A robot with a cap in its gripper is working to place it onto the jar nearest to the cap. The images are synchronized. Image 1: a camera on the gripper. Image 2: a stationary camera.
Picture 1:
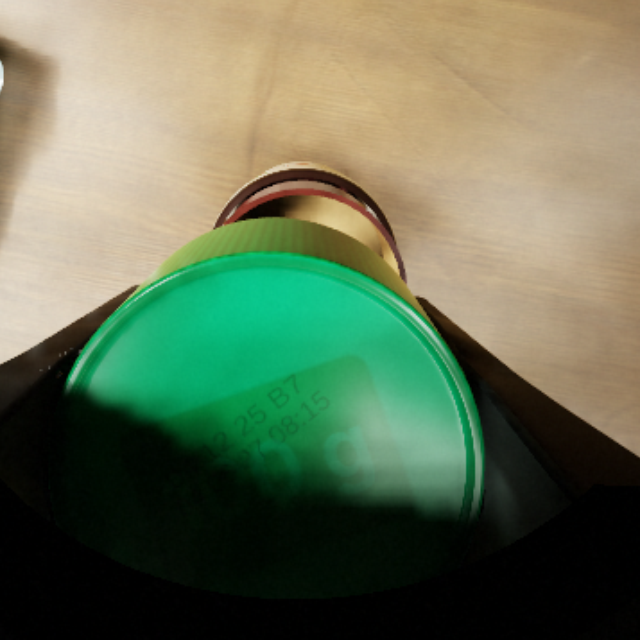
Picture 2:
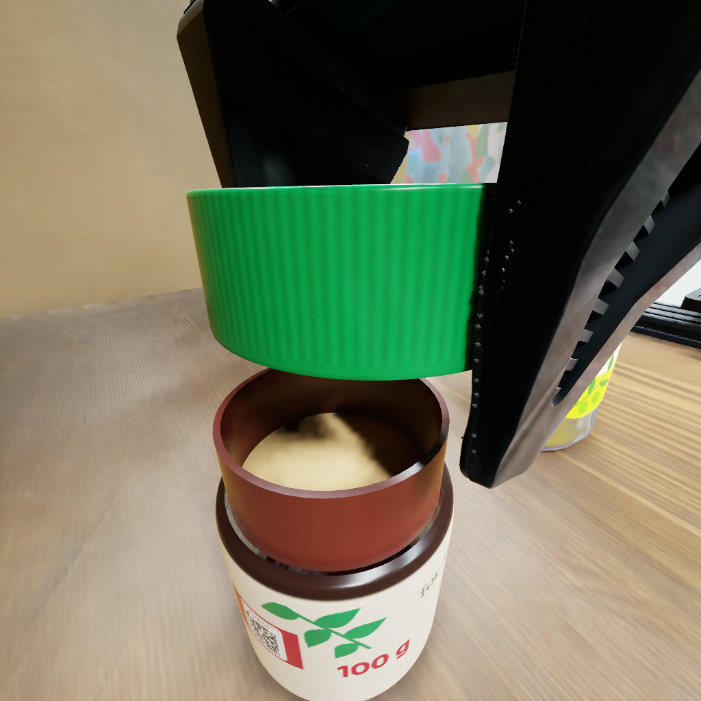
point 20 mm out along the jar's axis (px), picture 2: [329, 333]

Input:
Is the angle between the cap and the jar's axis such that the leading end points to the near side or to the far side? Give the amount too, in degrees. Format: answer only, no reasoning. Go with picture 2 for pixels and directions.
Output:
1° to the near side

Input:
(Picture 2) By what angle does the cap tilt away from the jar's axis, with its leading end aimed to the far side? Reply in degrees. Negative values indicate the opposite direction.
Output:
-1
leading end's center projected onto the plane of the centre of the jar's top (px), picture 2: [368, 402]
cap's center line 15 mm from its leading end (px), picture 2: [369, 236]
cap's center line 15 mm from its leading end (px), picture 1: [270, 427]
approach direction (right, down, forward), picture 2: [0.02, 0.90, 0.43]

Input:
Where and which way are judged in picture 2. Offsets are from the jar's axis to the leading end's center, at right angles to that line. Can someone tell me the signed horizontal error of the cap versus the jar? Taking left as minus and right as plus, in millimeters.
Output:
+9.3 mm

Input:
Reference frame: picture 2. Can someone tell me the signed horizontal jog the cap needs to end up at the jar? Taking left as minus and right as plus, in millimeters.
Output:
-9.3 mm
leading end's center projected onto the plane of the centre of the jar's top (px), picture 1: [281, 318]
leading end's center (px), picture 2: [369, 305]
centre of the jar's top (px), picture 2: [332, 404]
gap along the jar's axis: 26.5 mm
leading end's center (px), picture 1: [275, 375]
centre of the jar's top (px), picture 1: [302, 293]
